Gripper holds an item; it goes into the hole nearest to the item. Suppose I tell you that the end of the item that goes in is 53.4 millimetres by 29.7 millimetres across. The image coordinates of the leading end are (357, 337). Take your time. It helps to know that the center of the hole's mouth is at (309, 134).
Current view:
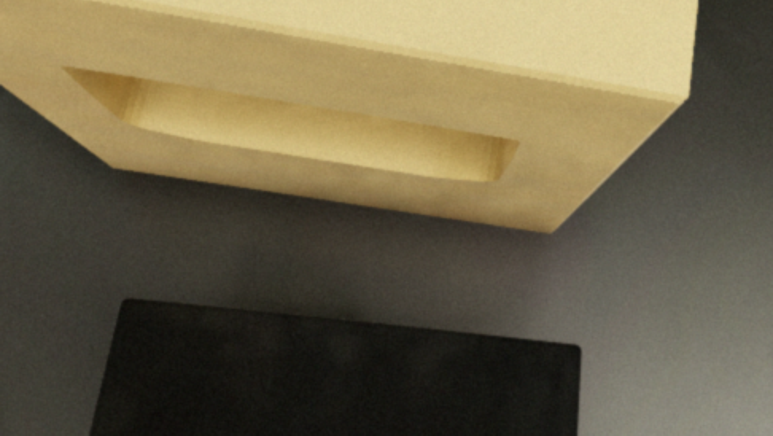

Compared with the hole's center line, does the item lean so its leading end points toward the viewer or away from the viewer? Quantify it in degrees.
Away, 7°

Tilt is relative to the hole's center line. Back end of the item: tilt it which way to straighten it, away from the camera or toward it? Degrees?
Away from the camera, 7°

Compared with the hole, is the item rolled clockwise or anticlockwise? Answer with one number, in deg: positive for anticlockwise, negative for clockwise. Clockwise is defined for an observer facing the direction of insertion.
-5

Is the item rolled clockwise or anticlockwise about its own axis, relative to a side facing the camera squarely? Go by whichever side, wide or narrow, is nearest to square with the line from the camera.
Clockwise

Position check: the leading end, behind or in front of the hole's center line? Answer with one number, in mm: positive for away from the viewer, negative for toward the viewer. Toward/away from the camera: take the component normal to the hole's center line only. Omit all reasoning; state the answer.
-4

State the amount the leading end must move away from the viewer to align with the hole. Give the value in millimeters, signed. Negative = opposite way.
+4

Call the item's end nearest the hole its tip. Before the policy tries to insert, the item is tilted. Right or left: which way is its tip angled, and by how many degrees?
Left, 2 degrees

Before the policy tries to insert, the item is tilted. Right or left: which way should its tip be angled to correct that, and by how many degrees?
Right, 2 degrees

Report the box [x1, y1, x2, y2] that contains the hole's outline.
[57, 63, 521, 187]

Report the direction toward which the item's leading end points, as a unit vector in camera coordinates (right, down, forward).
[0.04, -0.92, 0.40]

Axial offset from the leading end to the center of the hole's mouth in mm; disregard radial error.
26 mm

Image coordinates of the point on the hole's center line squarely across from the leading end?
(267, 326)

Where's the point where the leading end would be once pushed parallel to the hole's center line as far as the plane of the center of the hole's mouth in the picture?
(394, 143)

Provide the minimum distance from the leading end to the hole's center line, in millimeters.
12 mm
